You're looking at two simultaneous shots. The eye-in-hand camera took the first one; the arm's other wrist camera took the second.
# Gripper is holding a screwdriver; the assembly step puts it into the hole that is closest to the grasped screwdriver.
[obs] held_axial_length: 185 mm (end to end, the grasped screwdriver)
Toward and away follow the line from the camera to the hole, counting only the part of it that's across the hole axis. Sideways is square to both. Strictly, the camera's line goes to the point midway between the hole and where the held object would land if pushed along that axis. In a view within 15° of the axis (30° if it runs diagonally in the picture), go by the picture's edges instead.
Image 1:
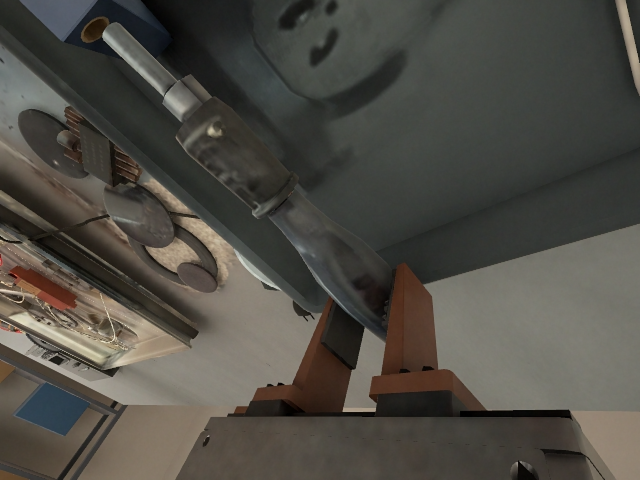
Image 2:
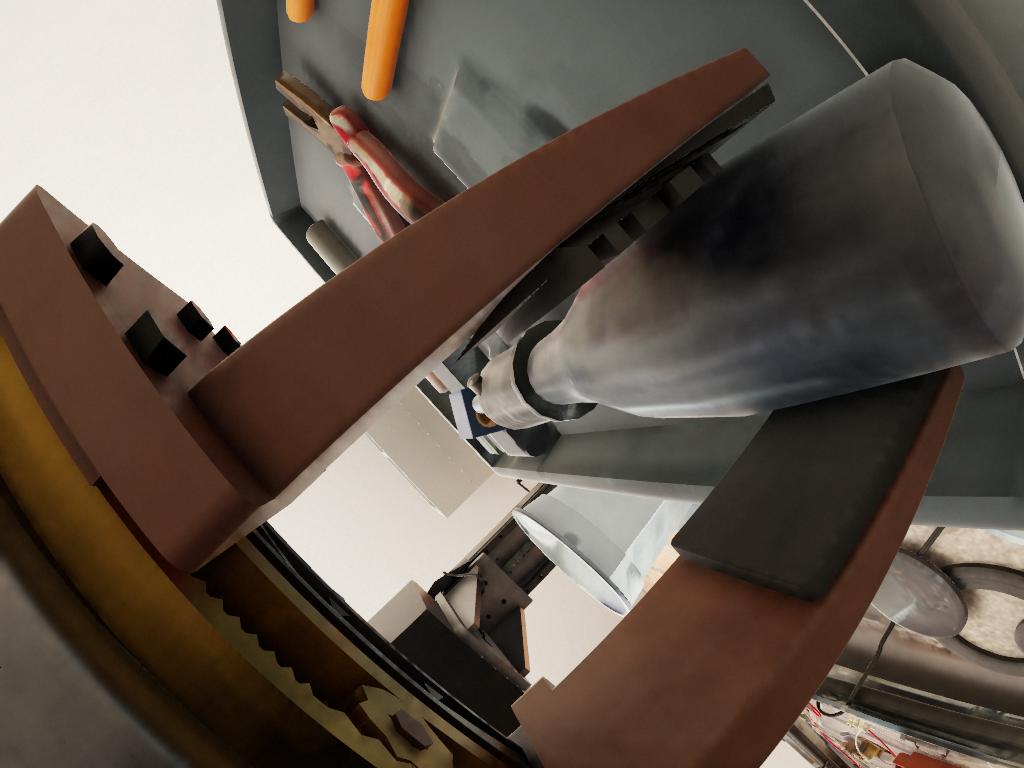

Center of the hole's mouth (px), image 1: (95, 29)
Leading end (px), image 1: (110, 30)
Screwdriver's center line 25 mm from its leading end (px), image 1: (173, 95)
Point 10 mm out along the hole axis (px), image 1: (122, 57)
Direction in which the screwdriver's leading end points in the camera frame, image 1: [-0.64, -0.66, -0.40]
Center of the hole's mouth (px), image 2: (488, 413)
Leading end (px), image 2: (481, 403)
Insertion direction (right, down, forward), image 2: [-0.31, 0.11, 0.95]
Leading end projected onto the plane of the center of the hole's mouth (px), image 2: (478, 404)
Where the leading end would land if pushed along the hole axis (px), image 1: (98, 17)

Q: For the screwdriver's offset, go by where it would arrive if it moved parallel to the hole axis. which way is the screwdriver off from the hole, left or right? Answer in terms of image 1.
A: right

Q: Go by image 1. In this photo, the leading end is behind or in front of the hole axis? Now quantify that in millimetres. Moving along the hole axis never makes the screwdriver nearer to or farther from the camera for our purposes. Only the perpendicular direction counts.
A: In front, 4.1 mm

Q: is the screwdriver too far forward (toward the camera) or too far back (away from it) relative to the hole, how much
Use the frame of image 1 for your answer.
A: too far forward, 4.1 mm

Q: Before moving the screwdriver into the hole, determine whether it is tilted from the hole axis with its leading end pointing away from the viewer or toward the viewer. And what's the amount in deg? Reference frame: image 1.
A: Toward, 0.2 deg

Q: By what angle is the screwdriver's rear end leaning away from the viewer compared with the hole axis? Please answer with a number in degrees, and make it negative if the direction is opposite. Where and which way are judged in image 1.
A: +0.2

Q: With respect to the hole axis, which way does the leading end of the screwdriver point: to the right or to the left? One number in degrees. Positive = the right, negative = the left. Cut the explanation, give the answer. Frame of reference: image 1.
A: -1.2

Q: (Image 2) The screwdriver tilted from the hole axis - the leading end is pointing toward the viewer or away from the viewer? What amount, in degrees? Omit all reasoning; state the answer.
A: Toward, 0.5 deg
